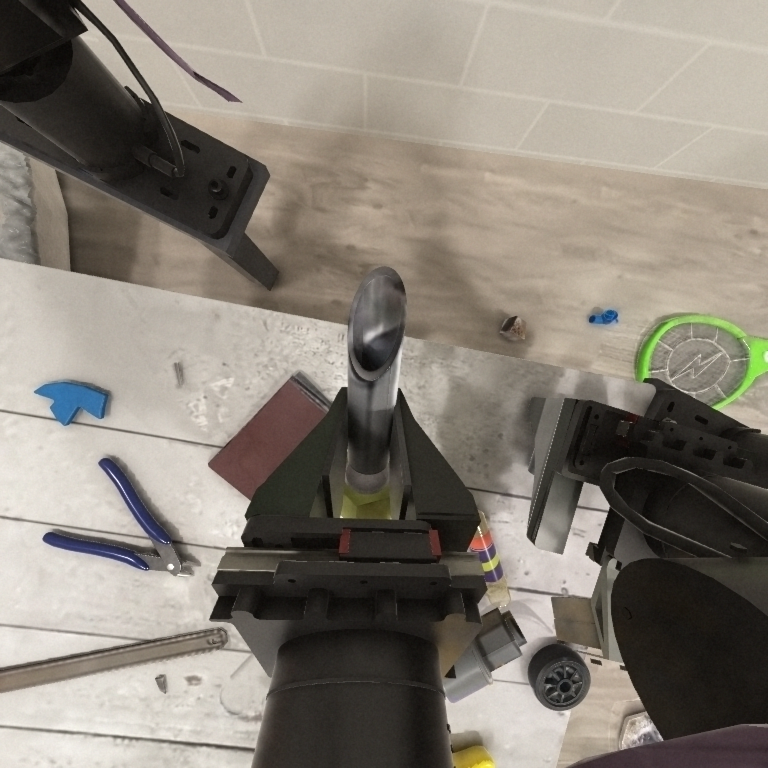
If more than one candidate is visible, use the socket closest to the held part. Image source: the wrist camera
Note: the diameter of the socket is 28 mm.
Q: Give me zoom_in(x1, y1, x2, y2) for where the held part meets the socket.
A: zoom_in(220, 360, 440, 580)
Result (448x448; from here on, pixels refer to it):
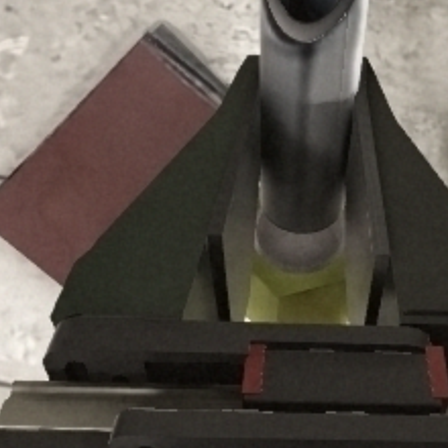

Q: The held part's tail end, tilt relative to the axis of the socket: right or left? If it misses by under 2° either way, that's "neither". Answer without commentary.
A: neither

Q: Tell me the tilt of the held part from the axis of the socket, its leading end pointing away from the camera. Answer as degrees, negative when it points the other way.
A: -4

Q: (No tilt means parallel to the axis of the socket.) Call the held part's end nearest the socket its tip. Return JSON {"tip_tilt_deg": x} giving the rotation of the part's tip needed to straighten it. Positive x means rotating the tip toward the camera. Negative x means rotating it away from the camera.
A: {"tip_tilt_deg": -4}

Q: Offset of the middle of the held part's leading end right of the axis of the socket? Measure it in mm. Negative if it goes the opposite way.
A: 0

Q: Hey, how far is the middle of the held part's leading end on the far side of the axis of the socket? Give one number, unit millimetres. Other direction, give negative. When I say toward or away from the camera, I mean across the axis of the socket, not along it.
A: 0
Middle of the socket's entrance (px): (299, 229)
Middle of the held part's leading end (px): (302, 199)
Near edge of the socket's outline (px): (296, 269)
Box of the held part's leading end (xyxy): [260, 168, 344, 234]
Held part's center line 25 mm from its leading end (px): (306, 139)
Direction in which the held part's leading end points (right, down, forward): [-0.07, 0.83, 0.55]
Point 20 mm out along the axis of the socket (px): (302, 190)
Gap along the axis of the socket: 16 mm
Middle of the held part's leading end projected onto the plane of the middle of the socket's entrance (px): (300, 229)
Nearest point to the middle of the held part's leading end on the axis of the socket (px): (302, 198)
